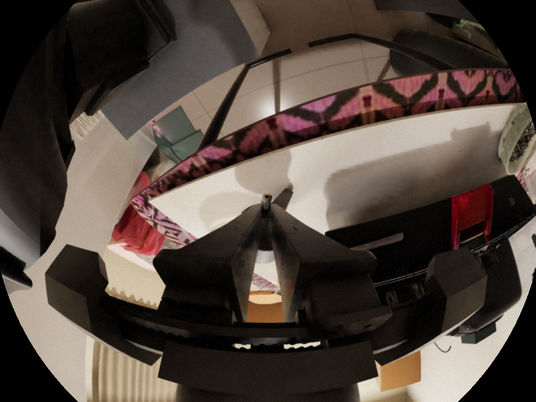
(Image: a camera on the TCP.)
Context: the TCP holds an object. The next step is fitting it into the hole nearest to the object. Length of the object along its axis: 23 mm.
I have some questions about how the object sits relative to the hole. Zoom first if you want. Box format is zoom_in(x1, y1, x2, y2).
zoom_in(220, 170, 320, 270)
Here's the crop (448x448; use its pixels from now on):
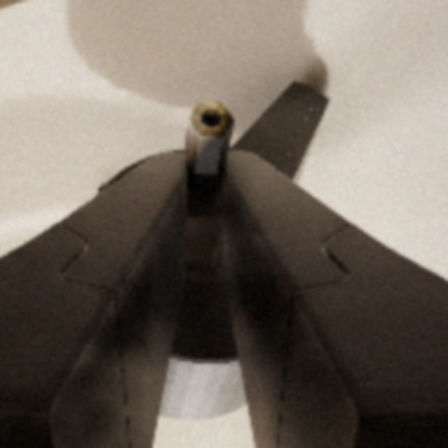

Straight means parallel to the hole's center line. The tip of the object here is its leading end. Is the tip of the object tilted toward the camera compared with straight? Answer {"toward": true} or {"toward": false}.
{"toward": false}

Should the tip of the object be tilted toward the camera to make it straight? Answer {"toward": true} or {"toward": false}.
{"toward": true}

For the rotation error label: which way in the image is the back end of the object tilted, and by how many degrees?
Left, 2°

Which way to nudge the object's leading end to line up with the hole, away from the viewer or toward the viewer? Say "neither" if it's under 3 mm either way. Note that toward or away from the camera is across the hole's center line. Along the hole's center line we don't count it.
Toward

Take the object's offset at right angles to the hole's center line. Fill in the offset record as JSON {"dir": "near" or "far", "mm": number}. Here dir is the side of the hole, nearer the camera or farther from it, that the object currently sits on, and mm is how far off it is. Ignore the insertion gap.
{"dir": "far", "mm": 6}

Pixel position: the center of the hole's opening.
(204, 246)

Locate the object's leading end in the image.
(200, 192)

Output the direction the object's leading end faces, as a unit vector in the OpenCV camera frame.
[-0.08, 0.49, 0.87]

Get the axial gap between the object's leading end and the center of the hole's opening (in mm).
6

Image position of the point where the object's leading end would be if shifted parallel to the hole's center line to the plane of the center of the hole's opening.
(195, 213)
